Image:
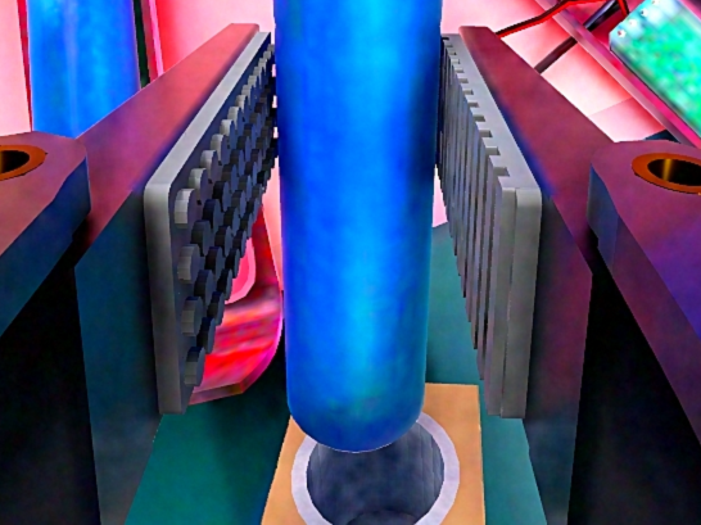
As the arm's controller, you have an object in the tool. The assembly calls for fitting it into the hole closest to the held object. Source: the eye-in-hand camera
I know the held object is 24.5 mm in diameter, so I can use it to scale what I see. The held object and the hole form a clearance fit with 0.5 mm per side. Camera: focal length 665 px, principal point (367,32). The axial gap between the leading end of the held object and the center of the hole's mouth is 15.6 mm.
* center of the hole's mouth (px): (375,467)
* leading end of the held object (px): (355,397)
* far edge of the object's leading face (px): (352,347)
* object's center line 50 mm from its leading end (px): (357,150)
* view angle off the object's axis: 43°
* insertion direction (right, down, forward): [0.07, 0.96, 0.27]
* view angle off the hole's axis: 41°
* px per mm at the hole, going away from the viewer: 4.8
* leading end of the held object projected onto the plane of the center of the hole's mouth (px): (361,465)
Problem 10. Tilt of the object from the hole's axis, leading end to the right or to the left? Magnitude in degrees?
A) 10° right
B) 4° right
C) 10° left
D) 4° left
D
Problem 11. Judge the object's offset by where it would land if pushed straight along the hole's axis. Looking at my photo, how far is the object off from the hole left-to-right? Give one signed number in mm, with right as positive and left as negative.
-2.4 mm
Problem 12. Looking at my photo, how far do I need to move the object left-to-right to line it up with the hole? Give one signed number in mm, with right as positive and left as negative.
+2.4 mm
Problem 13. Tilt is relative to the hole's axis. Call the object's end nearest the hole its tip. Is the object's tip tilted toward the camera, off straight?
No.
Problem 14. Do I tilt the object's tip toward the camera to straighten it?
Yes.
